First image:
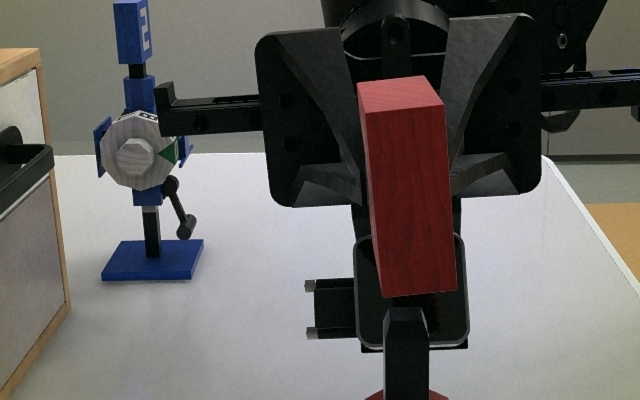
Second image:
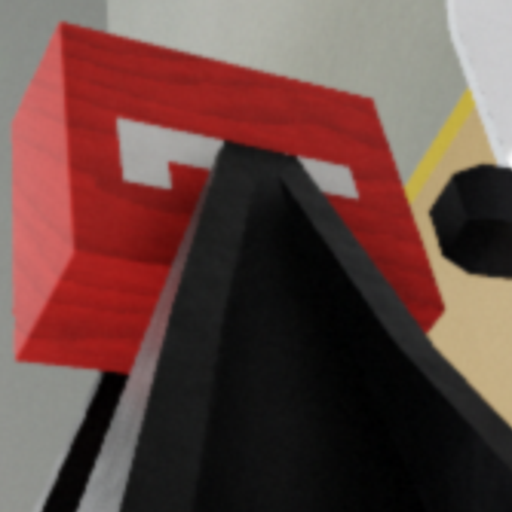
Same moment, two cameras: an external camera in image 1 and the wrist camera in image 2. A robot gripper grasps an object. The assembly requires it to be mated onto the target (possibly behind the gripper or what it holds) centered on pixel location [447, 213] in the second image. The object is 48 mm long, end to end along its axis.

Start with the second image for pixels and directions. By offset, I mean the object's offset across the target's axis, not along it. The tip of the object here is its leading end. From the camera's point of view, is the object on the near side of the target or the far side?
The near side.
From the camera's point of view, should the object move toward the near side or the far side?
Toward the far side.
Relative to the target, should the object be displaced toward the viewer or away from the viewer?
Away from the viewer
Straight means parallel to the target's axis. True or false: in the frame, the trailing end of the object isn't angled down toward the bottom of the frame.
True
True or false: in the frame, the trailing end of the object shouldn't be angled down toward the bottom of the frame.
False
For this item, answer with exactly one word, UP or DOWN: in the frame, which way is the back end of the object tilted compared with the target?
UP
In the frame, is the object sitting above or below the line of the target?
Below
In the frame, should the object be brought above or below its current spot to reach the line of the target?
Above
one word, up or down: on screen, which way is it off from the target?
down
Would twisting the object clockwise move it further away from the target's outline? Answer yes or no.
No
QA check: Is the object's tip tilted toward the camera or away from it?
The tip is tilted 4° away from the camera.
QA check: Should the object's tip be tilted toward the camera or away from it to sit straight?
The tip should be tilted 4° toward the camera.
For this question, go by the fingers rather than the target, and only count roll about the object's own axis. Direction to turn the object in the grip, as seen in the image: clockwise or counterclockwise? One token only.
clockwise
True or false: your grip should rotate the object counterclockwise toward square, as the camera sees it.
False
